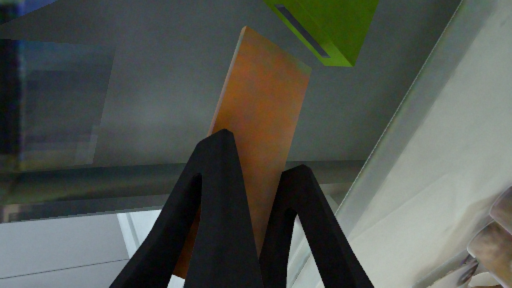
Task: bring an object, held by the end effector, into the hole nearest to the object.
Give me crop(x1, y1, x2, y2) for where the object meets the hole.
crop(180, 0, 410, 230)
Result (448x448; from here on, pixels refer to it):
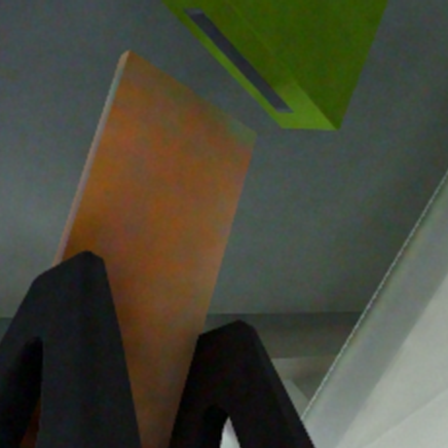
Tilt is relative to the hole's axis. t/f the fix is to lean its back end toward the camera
false
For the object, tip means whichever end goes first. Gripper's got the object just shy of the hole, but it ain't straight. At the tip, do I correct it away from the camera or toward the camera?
Toward
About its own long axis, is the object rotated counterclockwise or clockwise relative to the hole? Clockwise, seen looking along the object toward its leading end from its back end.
counterclockwise
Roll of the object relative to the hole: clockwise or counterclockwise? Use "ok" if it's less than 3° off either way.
counterclockwise
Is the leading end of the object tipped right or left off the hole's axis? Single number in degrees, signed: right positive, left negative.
-5.2
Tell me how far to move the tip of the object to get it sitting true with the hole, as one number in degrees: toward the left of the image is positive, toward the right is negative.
-5.2°
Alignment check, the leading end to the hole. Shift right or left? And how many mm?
7 mm right
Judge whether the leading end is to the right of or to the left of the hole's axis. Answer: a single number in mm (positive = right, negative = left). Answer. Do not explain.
-7
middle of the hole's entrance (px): [242, 64]
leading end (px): [192, 94]
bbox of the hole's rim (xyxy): [187, 13, 289, 108]
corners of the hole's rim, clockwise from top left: [187, 14], [203, 13], [289, 108], [275, 108]
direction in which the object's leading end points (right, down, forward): [0.28, -0.93, 0.24]
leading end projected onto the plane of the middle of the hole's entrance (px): [212, 46]
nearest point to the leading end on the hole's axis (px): [222, 112]
